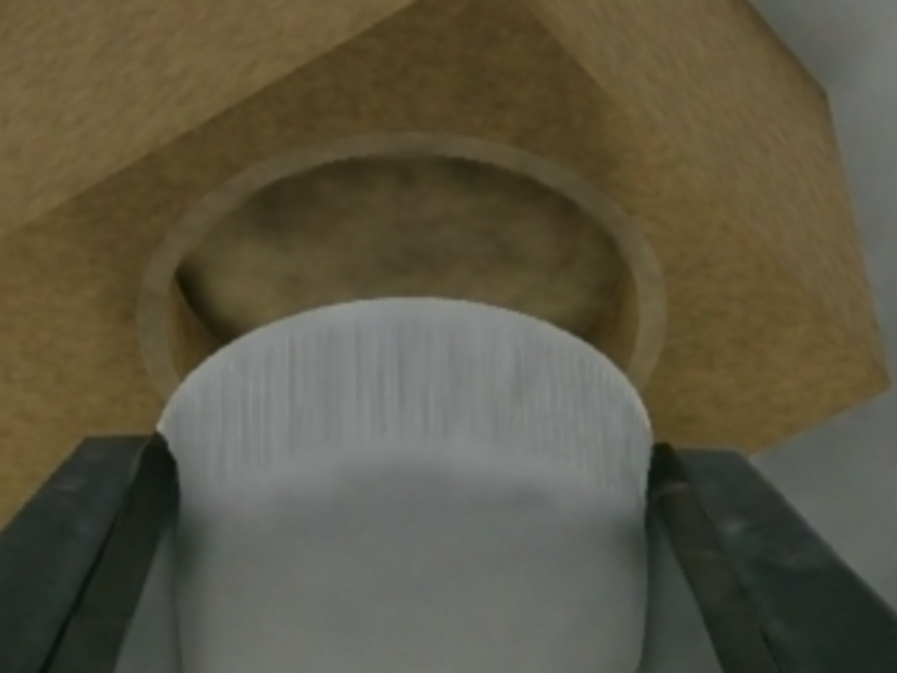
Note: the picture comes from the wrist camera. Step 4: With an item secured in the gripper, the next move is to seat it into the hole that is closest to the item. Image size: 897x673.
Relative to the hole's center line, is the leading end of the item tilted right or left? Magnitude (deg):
0°
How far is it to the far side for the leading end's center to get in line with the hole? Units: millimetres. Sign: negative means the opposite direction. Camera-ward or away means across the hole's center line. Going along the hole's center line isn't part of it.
2.4
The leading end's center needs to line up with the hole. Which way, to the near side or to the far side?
Far side
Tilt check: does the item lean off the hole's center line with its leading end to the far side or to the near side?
Near side
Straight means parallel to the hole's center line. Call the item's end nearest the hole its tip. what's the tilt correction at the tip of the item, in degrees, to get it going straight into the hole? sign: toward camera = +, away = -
-4°
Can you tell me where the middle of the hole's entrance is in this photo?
(402, 327)
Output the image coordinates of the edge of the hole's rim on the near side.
(398, 153)
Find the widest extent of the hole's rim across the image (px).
476
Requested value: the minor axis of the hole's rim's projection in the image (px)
326
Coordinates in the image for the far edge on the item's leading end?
(406, 597)
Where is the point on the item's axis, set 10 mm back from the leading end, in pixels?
(407, 608)
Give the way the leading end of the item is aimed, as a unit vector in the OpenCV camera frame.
[-0.03, -0.68, 0.74]
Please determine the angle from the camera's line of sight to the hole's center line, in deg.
47
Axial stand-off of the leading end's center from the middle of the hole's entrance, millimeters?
12.1 mm
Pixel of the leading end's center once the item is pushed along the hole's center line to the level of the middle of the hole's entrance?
(398, 299)
